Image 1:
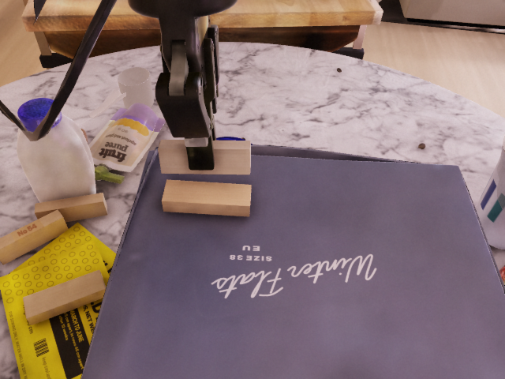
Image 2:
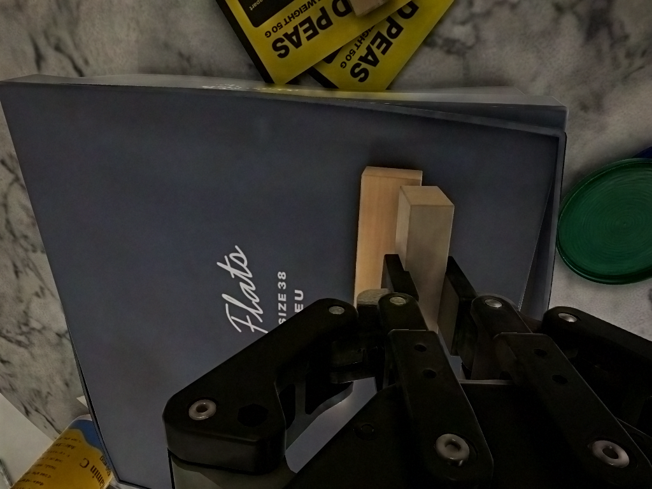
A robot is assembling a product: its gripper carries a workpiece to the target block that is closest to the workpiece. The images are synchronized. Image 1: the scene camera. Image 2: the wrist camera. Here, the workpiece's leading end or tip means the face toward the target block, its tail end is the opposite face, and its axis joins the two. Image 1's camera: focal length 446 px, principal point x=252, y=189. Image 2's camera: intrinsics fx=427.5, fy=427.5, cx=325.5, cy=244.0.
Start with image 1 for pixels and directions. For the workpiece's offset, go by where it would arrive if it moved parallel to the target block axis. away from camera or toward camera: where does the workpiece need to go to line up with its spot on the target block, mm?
toward camera, 12.5 mm
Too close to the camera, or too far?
Too far.
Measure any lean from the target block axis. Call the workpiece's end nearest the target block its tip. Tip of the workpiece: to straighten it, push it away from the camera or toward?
Away
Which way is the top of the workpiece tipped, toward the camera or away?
away
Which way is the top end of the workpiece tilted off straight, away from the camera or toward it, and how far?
Away from the camera, 11.7 degrees
